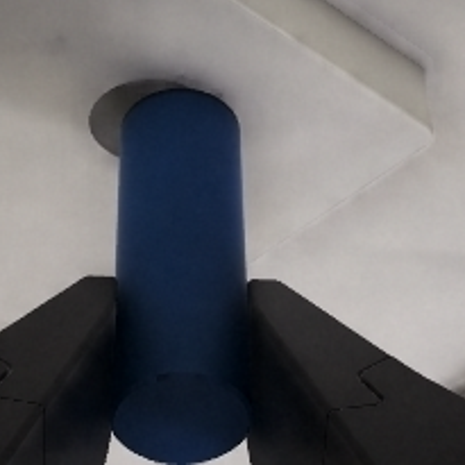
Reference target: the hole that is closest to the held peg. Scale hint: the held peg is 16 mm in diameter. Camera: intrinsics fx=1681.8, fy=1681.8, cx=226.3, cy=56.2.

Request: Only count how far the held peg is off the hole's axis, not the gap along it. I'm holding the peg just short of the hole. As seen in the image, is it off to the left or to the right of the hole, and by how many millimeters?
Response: To the right, 3.7 mm

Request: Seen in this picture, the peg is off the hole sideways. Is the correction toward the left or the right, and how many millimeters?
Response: Toward the left, 3.7 mm

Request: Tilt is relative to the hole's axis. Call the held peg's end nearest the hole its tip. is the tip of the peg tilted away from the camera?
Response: yes

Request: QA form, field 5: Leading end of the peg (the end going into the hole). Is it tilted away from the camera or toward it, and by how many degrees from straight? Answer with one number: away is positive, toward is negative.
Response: 7°
